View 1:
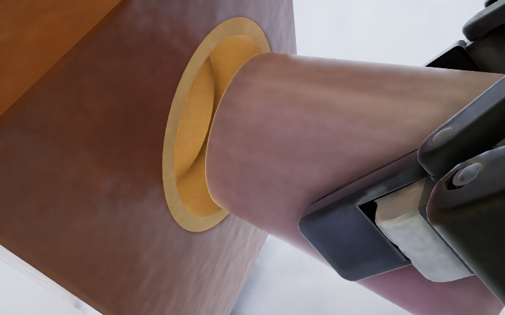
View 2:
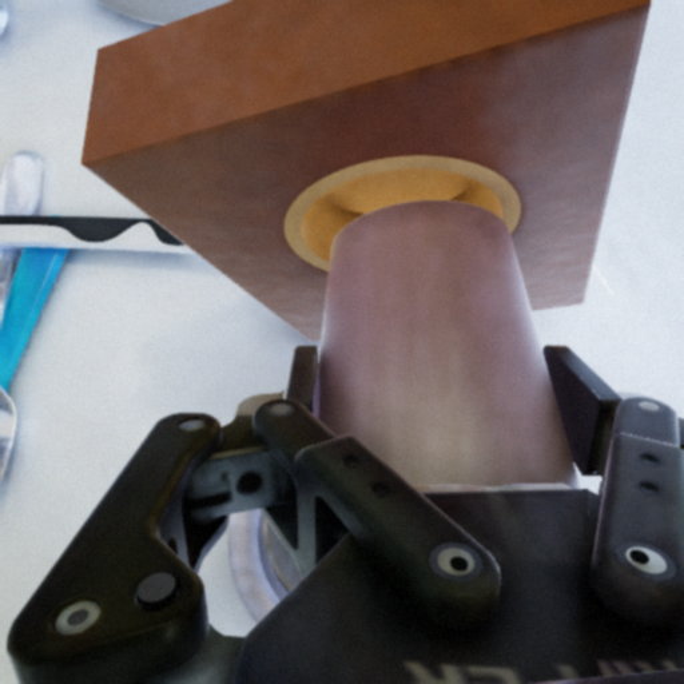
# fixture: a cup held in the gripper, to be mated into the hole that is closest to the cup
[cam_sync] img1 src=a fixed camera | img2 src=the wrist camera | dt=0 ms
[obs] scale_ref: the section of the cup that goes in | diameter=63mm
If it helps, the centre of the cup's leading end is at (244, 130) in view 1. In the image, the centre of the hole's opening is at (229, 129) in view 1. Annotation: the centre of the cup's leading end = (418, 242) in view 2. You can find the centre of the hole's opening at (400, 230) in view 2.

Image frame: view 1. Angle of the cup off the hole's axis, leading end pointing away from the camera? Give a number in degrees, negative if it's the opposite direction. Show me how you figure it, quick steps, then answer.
If it were straight, the cup would be seen about 66° from end-on
It's seen about 68° from end-on
Its back end leans 68 - 66 = 2° further from the camera, so its leading end points nearer to the camera
Answer: -2

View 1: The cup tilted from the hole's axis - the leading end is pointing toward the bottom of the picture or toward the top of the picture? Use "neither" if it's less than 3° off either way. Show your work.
Leading end at (244, 130)
30 mm back along its center line: (324, 155)
If it were straight, that would be at (324, 152)
The difference has a component of 3.7 px toward the bottom of the picture
At about 3.0 px/mm, that's 3.7 / 3.0 = 1.2 mm
Its back end leans asin(1.2 / 30) = 2° that way, so its leading end points toward the top of the picture
Answer: neither

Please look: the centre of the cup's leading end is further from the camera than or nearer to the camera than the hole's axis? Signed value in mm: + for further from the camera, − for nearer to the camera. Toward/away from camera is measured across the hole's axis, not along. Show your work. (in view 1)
View 1: leading end at (244, 130), hole at (229, 129)
View 2: leading end at (418, 242), hole at (400, 230)
Let g be the gap along the axis, d the offset away from view 1's camera, and s the offset downward in view 1
s ≈ -0.9 mm
In view 1 it looks 5.4 mm out along the axis: 0.9 g + 0.44 d = 5.4
In view 2 it looks 5.5 mm across the axis (right is positive): 0.73 d - 0.68 s = 5.5
Solving: g = 2.7 mm, d = 6.7 mm
Answer: 6.7
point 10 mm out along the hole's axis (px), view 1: (255, 136)
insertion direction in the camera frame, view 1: [-0.89, -0.26, 0.37]
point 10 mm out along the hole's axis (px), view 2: (402, 258)
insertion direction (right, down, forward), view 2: [-0.03, -0.95, 0.32]
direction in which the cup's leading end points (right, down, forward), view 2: [-0.03, -0.96, 0.27]
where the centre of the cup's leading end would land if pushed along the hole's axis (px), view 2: (417, 234)
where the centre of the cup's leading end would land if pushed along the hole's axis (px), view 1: (237, 128)
